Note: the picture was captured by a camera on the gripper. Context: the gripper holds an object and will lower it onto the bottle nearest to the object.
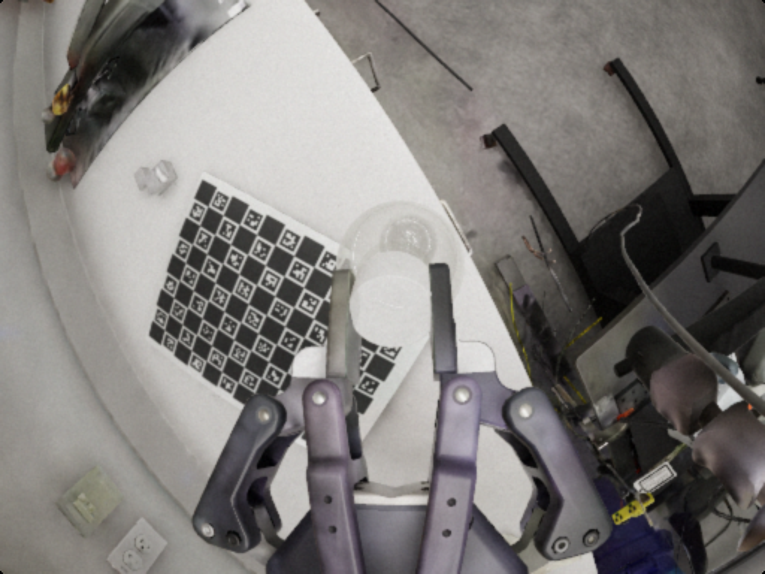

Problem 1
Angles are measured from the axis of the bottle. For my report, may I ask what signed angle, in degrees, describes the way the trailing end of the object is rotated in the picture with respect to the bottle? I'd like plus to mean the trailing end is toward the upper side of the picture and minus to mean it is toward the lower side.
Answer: -20°
